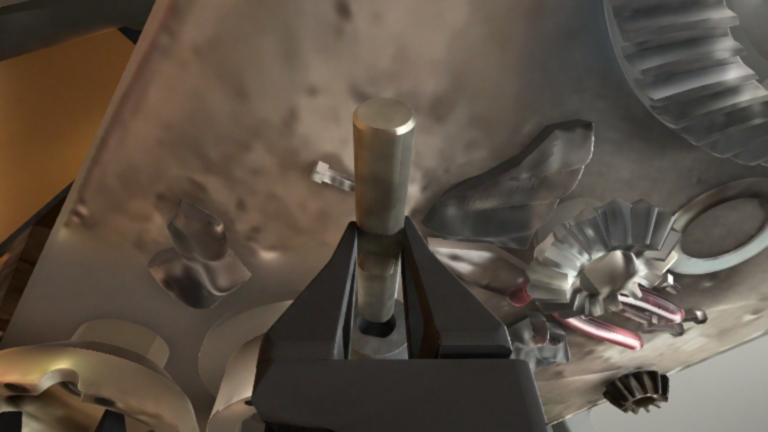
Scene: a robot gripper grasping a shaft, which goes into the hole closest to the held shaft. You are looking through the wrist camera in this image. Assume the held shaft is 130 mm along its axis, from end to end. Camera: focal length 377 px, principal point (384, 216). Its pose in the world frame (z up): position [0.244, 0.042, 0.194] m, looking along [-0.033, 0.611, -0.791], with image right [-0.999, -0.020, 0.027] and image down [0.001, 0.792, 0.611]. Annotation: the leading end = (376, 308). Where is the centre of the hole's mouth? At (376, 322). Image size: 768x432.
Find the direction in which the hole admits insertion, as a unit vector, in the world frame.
[0.00, 1.00, 0.00]

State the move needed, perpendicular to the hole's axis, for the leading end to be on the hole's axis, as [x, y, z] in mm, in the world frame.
[-0.4, 0.0, 1.8]

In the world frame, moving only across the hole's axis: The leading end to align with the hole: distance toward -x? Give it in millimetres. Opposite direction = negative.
+0.4

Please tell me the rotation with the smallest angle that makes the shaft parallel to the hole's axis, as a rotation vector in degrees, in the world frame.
[12, 0, 1]

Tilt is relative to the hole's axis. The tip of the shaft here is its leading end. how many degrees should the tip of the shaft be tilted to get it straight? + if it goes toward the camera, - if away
+12°
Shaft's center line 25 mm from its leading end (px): (377, 286)
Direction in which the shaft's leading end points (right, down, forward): [-0.04, 0.65, 0.76]
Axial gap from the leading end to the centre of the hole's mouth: 10.3 mm
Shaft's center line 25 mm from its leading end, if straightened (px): (376, 278)
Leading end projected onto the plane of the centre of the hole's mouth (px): (375, 319)
